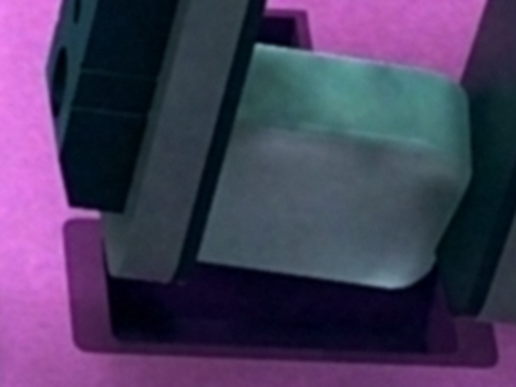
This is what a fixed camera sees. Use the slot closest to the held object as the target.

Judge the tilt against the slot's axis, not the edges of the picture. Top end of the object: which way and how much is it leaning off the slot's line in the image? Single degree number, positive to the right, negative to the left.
8°

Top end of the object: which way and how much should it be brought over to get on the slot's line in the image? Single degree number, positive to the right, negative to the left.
-8°

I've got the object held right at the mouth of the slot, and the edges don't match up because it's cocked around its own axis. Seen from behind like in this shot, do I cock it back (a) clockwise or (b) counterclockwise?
b

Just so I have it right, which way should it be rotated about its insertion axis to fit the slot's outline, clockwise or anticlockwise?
Anticlockwise

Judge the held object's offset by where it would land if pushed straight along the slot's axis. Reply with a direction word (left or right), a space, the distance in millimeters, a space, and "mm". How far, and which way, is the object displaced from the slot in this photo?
left 0.6 mm

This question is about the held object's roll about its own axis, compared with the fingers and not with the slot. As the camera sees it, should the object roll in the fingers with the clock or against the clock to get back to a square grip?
against the clock

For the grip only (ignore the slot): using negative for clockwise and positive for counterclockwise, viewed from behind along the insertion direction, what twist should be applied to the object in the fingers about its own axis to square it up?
2°

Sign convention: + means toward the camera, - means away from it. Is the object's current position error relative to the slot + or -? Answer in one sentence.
The error is -.

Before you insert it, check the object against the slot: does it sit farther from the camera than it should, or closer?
Farther

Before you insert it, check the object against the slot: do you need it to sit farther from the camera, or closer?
Closer

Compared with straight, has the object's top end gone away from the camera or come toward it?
Toward

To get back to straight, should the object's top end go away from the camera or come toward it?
Away
